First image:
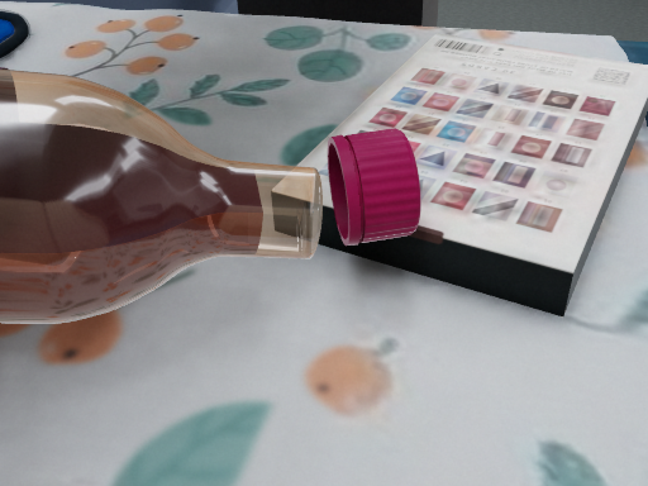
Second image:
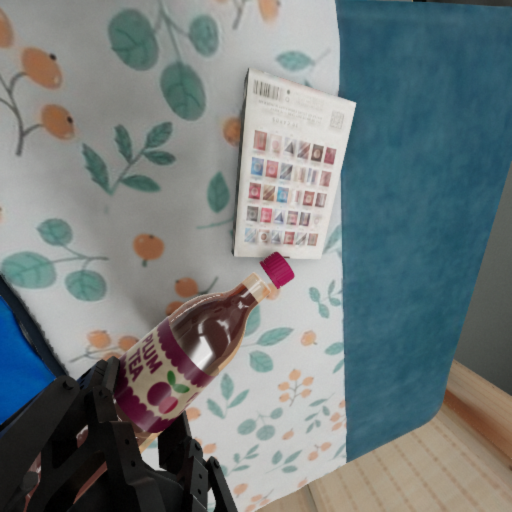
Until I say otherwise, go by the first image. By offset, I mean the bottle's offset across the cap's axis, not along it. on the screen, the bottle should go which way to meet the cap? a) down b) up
b
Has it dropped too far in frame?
Yes
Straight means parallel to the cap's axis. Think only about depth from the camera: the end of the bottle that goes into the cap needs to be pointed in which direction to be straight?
Toward the camera
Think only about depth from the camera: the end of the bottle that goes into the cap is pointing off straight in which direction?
Away from the camera
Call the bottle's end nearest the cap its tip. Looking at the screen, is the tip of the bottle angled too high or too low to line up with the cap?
Too low
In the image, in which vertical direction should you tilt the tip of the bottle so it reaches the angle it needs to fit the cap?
Up
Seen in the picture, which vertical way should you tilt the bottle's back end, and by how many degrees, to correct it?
Down, 12°
